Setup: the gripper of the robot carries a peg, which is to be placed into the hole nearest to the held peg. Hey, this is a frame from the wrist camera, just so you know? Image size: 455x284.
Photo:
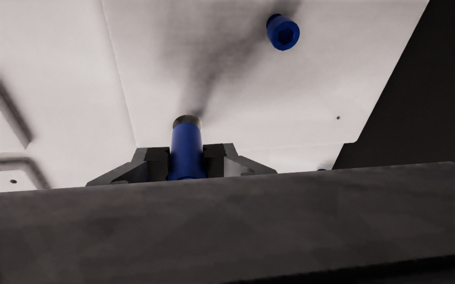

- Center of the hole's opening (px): (187, 126)
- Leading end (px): (186, 134)
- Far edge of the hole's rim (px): (188, 137)
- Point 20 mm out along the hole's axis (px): (189, 149)
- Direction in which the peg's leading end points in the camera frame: [-0.14, -0.50, 0.85]
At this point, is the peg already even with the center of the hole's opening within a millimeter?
No
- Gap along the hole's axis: 9 mm
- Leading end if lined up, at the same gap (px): (188, 137)
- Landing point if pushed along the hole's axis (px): (185, 124)
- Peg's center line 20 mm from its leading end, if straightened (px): (188, 160)
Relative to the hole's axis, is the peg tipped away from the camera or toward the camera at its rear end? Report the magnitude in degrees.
13° toward
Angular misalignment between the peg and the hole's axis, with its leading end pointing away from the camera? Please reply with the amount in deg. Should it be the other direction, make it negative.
13
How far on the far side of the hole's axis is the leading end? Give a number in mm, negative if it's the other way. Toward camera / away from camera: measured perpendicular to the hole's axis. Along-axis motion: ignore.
-2
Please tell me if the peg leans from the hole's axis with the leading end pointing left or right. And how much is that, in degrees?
1° right
